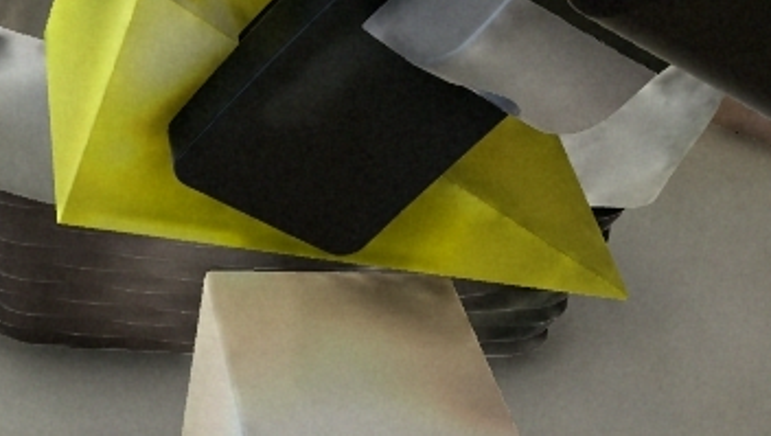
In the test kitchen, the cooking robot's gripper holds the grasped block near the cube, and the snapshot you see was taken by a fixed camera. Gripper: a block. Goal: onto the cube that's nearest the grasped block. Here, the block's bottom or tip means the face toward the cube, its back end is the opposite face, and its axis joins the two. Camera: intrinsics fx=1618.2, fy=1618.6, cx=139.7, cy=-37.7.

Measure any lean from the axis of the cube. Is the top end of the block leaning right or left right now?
Right
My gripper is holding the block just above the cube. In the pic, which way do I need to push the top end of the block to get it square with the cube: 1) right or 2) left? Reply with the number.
2
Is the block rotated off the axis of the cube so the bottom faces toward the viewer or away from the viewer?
Away
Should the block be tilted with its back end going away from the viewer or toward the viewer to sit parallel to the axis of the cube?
Away
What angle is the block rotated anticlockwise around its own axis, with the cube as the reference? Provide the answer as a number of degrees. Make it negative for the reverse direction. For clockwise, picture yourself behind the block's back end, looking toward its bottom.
0.1
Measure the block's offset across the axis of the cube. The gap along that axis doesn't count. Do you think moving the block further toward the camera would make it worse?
No
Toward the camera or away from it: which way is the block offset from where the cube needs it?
Away
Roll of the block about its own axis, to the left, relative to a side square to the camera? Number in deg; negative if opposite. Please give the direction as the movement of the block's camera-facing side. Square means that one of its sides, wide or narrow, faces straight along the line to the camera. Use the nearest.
-26.9
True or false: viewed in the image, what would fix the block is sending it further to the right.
True
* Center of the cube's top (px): (357, 353)
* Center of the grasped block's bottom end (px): (327, 162)
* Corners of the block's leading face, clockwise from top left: (44, 30), (543, 112), (626, 301), (57, 224)
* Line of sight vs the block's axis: 52.5 degrees
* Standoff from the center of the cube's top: 16.8 mm
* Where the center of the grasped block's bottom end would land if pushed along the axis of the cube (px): (304, 289)
